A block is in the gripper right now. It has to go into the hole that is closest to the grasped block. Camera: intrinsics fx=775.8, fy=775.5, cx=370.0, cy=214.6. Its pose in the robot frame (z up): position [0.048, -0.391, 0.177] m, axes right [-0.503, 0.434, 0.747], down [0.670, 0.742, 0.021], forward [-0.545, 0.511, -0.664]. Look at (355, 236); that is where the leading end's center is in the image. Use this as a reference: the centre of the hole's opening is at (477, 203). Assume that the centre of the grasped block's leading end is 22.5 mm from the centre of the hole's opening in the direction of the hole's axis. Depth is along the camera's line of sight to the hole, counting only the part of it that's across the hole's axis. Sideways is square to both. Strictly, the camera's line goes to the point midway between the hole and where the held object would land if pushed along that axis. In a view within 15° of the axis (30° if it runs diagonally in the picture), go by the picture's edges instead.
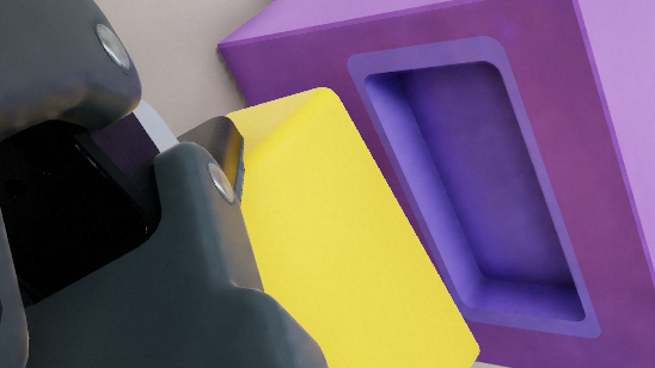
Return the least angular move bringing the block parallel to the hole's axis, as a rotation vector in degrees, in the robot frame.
[0, 2, 1]
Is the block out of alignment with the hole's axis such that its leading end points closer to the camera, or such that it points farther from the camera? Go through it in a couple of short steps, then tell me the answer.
If it were straight, the block would be seen about 56° from end-on
It's seen about 54° from end-on
Its back end leans 56 - 54 = 2° closer to the camera, so its leading end points farther from the camera
So: farther
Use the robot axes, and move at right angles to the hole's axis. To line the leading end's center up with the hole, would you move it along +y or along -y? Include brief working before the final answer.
Move right ≈ 14.8 mm, along [0.06, 0.78, 0.63]
Move farther from the camera ≈ -4.2 mm, along [0.05, 0.63, -0.78]
y: 14.8 × 0.78 + -4.2 × 0.63 = 8.9 mm
So: +y
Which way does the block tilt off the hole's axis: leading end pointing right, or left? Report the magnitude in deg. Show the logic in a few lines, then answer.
Leading end at (355, 236)
20 mm back along its center line: (296, 305)
If it were straight, that would be at (294, 306)
The difference has a component of 1.2 px right
At about 5.6 px/mm, that's 1.2 / 5.6 = 0.2 mm
Its back end leans asin(0.2 / 20) = 1° that way, so its leading end points left
So: 1° left
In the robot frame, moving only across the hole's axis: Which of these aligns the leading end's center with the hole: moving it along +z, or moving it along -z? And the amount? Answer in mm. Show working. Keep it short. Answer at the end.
Move right ≈ 14.8 mm, along [0.06, 0.78, 0.63]
Move farther from the camera ≈ -4.2 mm, along [0.05, 0.63, -0.78]
z: 14.8 × 0.63 + -4.2 × -0.78 = 12.6 mm
So: 12.6 mm +z
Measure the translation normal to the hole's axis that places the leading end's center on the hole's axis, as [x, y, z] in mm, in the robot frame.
[0.7, 8.9, 12.5]
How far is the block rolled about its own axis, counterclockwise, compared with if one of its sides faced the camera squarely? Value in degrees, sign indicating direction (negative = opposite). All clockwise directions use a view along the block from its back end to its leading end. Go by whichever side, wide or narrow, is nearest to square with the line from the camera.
-30
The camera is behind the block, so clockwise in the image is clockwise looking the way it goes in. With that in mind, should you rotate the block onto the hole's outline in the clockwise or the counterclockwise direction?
Rotate it in the clockwise direction.
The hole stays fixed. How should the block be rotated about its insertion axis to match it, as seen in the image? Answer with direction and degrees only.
clockwise 6 degrees
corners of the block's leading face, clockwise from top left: (222, 114), (332, 82), (485, 355), (372, 349)
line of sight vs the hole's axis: 49°
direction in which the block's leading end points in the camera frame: [0.51, -0.60, 0.61]
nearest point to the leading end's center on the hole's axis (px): (423, 275)
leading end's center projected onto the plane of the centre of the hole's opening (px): (413, 168)
